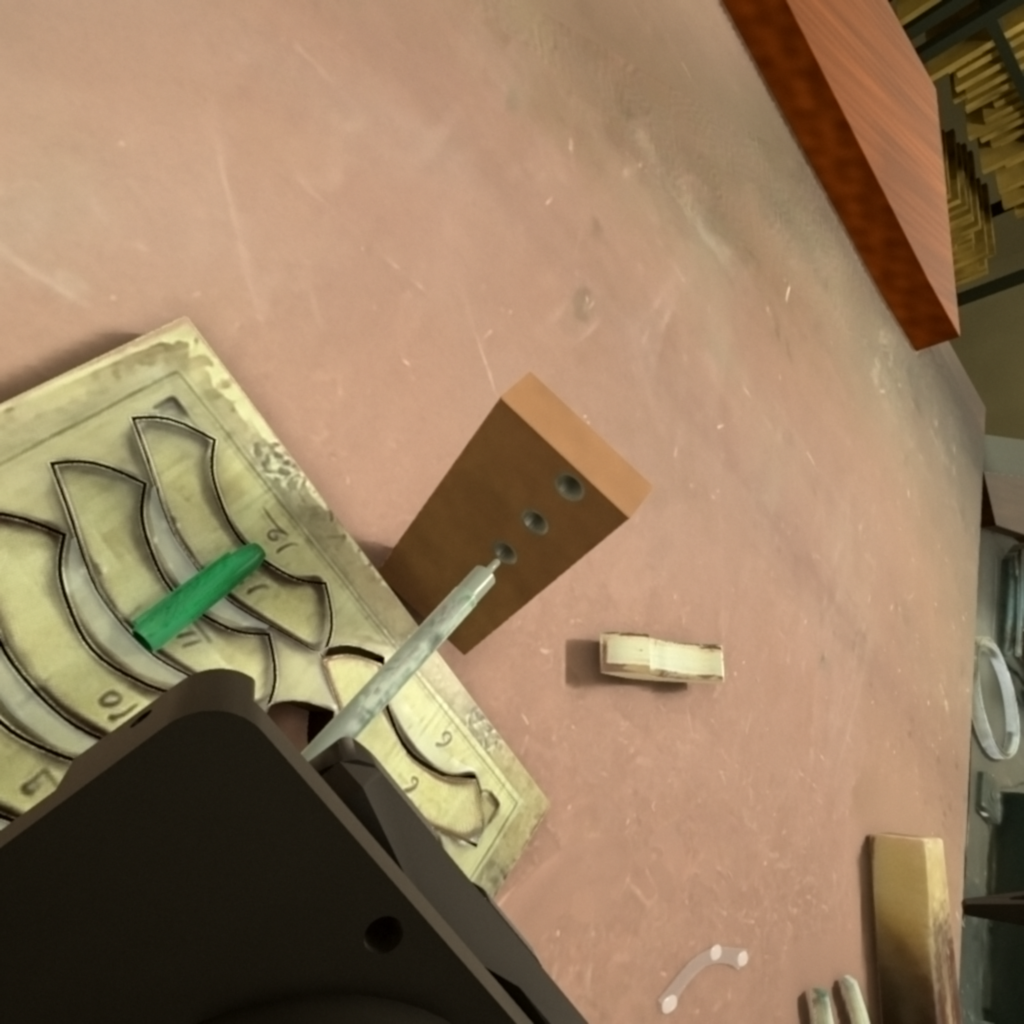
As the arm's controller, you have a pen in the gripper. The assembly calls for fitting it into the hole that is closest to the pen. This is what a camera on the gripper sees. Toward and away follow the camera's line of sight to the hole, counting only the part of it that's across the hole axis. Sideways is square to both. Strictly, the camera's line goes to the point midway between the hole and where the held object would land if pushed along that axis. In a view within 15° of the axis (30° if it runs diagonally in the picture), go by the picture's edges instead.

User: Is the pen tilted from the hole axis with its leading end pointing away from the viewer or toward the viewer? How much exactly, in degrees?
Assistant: Toward, 1.9°

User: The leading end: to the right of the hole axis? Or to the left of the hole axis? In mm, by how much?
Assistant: 0 mm

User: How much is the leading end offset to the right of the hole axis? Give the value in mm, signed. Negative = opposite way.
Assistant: 0
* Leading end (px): (498, 560)
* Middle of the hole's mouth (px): (534, 522)
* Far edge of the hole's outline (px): (528, 528)
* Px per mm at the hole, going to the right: 3.2
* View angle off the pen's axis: 55.9°
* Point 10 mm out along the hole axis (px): (517, 540)
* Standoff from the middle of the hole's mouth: 20 mm
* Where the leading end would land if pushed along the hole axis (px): (533, 522)
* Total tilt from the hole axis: 2.0°
